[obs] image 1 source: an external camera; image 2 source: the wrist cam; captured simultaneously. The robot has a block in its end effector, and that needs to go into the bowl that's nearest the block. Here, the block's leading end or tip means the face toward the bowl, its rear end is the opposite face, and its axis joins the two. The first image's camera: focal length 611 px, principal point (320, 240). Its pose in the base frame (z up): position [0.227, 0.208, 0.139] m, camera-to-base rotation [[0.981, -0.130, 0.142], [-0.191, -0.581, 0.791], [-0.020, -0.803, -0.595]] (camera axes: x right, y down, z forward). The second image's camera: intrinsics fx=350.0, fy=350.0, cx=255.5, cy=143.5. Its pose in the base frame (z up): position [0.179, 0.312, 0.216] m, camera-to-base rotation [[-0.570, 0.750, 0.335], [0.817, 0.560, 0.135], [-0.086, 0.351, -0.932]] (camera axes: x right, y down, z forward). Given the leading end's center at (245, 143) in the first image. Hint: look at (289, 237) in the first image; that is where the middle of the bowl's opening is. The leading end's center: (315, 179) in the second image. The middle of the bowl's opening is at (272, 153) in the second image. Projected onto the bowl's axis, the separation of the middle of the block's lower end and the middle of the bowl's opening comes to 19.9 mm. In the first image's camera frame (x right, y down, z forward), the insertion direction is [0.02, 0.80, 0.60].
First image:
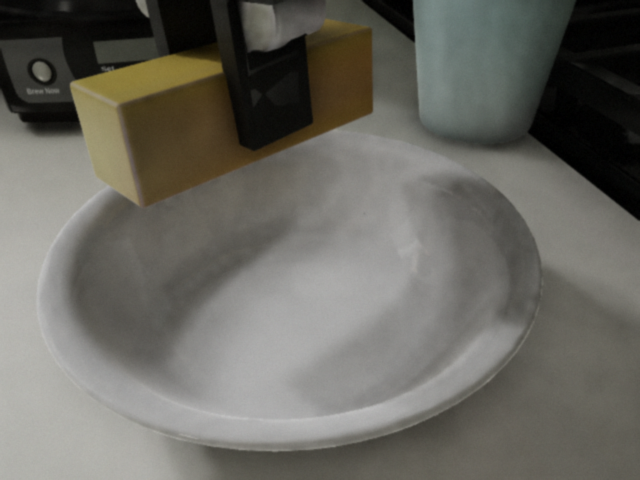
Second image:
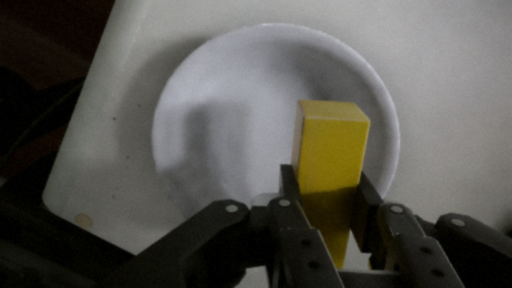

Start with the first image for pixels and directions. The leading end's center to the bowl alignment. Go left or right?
Right
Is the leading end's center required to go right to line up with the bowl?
Yes
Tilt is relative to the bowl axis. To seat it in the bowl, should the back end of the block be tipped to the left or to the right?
right
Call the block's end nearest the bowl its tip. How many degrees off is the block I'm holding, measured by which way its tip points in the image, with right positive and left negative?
2°
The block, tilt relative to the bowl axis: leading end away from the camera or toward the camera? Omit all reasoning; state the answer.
Toward
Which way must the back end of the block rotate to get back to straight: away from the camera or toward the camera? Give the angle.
Toward the camera, 4°
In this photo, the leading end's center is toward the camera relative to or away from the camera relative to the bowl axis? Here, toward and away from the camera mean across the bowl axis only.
Away
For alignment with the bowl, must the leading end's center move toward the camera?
Yes
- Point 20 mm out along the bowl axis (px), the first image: (286, 176)
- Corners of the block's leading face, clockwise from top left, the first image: (94, 178), (317, 96), (374, 113), (143, 210)
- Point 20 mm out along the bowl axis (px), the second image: (270, 168)
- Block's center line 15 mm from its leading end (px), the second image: (320, 194)
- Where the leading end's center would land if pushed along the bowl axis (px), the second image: (312, 163)
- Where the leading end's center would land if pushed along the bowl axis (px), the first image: (251, 201)
